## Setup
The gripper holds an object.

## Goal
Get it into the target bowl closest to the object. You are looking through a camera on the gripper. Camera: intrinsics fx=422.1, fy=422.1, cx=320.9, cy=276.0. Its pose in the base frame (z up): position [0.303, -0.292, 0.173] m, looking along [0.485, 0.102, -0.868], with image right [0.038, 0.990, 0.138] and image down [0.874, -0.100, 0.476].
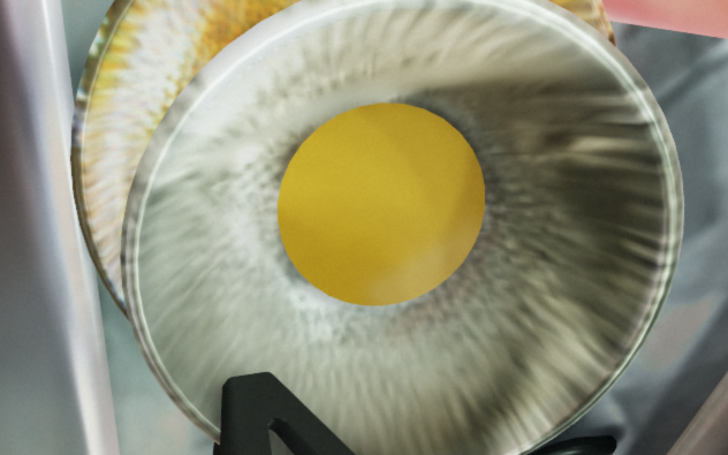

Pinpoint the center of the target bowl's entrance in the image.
(365, 216)

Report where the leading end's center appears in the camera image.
(369, 229)

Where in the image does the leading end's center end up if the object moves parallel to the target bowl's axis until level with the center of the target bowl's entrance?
(366, 223)

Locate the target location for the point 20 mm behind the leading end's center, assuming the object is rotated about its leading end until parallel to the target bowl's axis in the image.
(387, 256)

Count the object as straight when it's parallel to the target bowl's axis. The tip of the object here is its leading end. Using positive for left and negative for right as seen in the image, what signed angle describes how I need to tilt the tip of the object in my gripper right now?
6°

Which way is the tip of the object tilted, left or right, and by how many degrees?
Right, 6 degrees

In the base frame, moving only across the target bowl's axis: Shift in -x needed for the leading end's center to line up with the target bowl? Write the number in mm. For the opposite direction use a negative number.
2.4

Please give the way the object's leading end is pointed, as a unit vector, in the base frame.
[0.08, 0.11, -0.99]

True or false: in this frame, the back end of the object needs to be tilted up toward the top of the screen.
False

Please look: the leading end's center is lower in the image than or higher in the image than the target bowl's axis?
lower

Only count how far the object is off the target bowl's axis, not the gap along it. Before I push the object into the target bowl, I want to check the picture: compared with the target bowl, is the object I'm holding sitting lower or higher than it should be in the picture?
lower

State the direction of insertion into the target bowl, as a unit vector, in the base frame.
[0.00, 0.00, -1.00]
